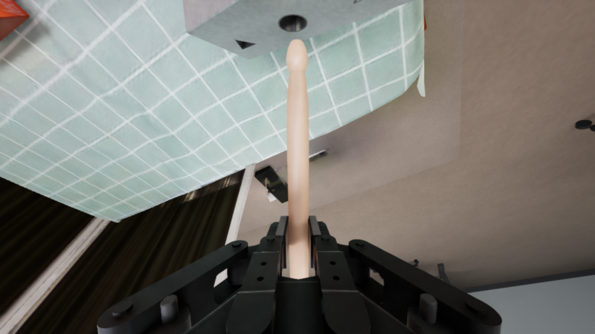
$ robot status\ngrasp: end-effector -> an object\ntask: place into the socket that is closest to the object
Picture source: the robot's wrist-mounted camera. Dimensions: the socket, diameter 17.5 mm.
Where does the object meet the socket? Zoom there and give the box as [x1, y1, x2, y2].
[230, 0, 390, 160]
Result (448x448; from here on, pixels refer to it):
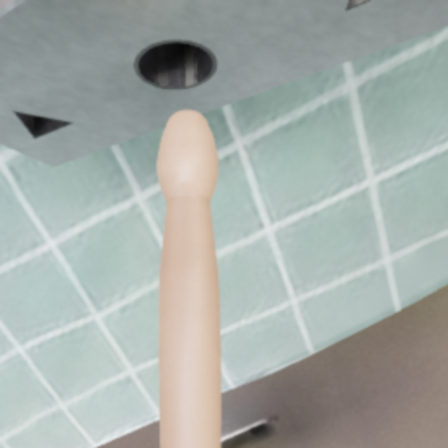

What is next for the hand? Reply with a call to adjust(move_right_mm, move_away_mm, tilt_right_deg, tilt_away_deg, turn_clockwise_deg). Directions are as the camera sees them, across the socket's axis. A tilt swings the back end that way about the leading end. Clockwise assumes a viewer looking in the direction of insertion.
adjust(-2.4, 5.4, 1, -3, 0)
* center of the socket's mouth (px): (175, 66)
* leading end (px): (187, 114)
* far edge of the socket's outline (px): (176, 87)
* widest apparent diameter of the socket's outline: 74 px
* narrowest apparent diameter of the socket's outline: 44 px
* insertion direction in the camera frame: [-0.02, -0.99, -0.16]
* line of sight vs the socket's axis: 62°
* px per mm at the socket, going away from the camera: 2.5
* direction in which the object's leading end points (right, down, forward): [-0.01, -0.98, -0.21]
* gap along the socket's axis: 13 mm
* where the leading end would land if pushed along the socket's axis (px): (185, 51)
